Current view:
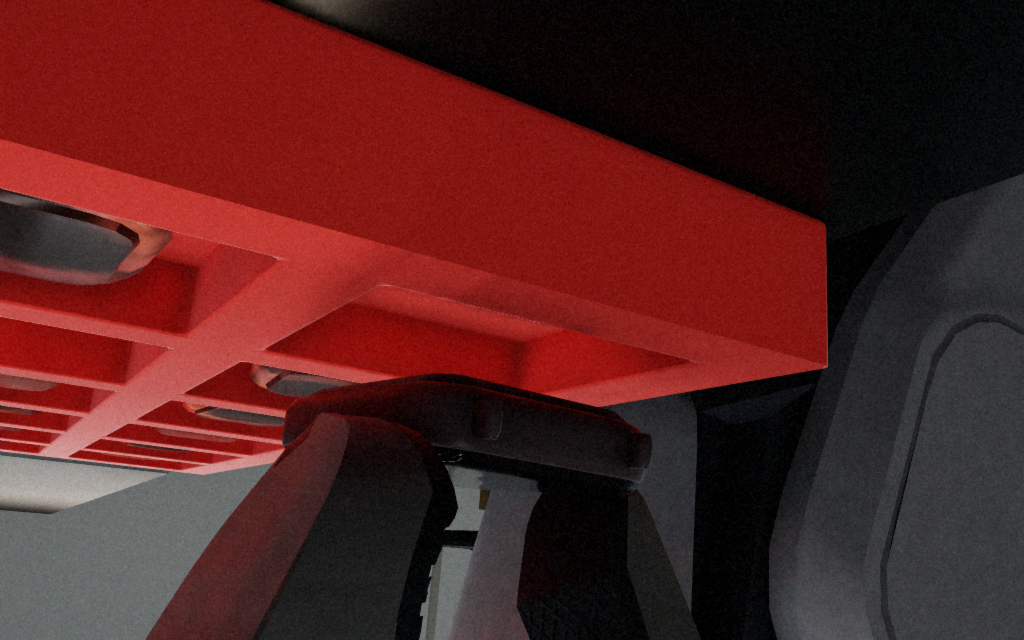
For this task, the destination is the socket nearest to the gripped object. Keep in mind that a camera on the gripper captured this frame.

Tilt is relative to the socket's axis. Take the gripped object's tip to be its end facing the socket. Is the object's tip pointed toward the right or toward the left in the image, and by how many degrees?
Toward the right, 2°
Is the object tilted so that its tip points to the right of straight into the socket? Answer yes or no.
yes
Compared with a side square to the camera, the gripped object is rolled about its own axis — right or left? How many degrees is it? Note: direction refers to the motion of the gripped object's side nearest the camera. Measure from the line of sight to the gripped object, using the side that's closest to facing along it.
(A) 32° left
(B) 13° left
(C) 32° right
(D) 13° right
C
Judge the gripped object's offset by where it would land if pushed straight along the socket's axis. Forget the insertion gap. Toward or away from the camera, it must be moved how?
Away from the camera
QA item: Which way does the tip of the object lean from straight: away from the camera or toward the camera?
The tip leans 2° toward the camera.
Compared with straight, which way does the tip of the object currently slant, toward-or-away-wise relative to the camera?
Toward the camera
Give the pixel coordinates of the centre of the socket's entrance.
(466, 357)
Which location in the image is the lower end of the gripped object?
(461, 396)
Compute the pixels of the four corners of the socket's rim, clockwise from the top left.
(251, 349), (385, 286), (704, 365), (515, 400)
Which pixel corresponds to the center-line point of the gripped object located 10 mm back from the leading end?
(451, 471)
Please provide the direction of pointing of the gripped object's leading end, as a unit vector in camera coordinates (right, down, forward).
[0.12, -0.97, 0.23]
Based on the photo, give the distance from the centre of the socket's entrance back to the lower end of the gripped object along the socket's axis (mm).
10.2 mm
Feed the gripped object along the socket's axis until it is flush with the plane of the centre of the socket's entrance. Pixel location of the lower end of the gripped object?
(468, 322)
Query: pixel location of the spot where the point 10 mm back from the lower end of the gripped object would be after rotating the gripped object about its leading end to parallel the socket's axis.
(454, 471)
